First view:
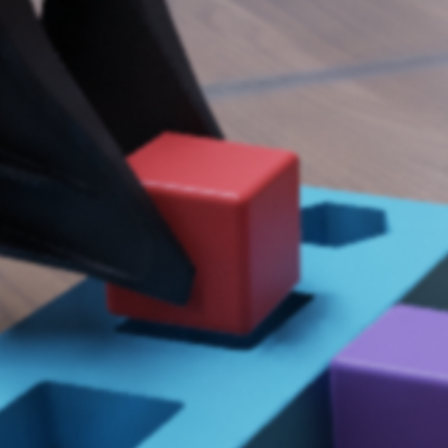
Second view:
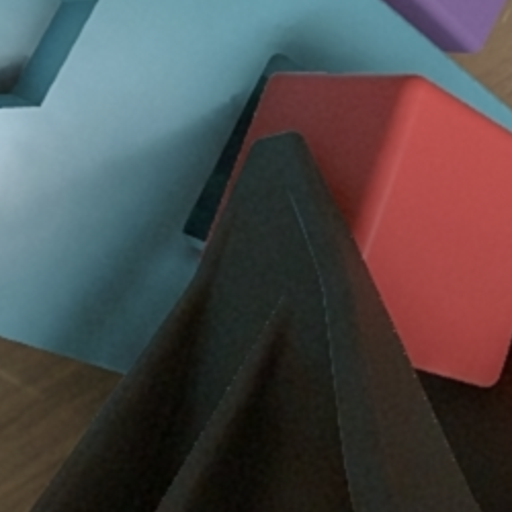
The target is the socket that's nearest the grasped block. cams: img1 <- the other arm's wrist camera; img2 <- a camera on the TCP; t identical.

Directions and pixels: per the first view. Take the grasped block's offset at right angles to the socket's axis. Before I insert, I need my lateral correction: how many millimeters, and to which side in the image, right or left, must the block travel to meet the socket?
2 mm, right
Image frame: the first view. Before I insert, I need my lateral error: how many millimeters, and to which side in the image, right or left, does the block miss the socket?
2 mm, left
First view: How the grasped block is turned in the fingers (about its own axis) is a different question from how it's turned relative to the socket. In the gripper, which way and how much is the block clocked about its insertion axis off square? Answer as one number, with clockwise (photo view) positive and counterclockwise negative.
-2°
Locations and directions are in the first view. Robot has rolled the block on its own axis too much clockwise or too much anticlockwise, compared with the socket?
anticlockwise
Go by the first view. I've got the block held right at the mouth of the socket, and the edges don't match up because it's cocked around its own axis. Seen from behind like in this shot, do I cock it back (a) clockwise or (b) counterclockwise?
a
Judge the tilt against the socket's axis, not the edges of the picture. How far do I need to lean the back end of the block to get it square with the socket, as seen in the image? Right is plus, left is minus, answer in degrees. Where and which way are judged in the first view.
-3°
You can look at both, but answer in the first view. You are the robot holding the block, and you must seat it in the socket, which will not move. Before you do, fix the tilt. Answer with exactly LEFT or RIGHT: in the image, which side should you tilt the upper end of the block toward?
LEFT
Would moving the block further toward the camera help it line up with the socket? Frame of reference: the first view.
Yes
